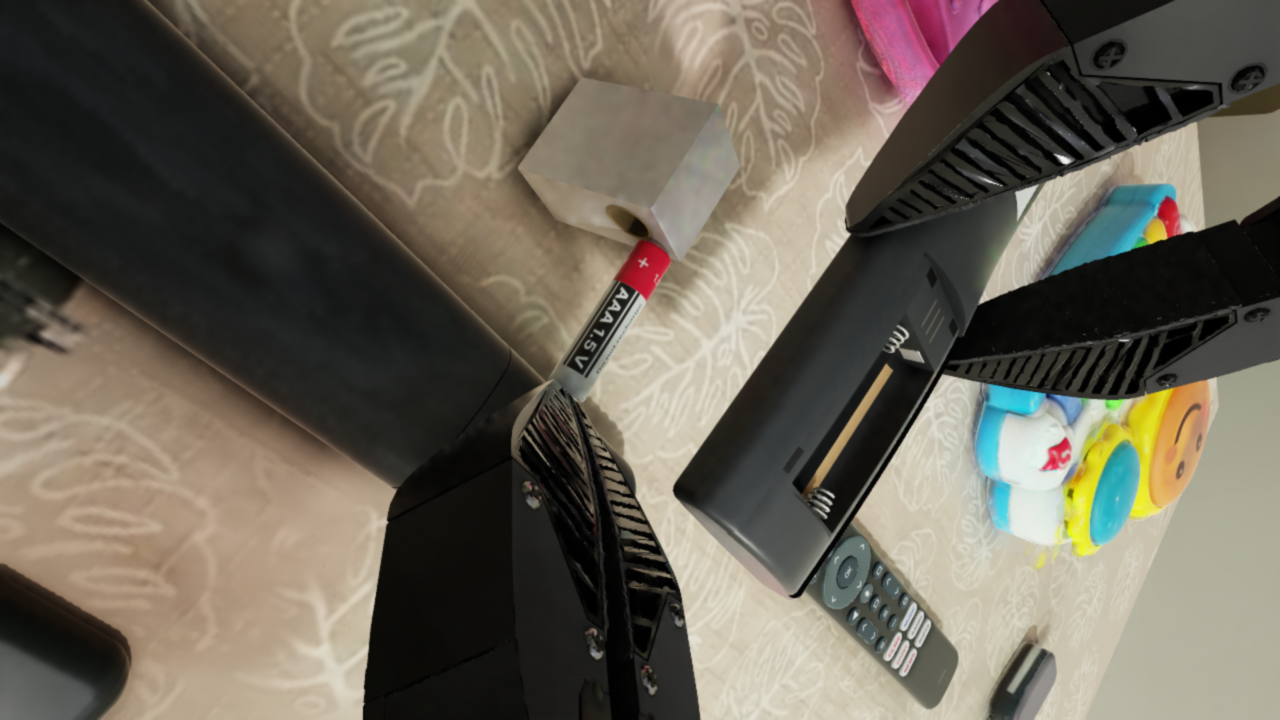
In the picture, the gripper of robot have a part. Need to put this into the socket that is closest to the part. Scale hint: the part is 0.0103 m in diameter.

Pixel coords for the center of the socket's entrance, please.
(629, 223)
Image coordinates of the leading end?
(657, 248)
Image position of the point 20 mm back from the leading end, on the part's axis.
(616, 311)
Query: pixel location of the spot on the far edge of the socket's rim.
(625, 230)
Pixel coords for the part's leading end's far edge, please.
(652, 253)
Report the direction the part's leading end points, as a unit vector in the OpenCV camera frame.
[0.51, -0.83, 0.22]
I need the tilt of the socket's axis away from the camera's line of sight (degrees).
68°
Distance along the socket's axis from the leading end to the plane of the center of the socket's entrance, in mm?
0.3 mm
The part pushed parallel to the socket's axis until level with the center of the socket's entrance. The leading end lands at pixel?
(657, 247)
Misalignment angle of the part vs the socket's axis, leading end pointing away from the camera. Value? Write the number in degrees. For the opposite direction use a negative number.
0
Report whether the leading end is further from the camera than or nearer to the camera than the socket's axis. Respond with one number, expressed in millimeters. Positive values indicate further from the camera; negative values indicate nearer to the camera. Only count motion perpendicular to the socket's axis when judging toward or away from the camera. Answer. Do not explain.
3.0
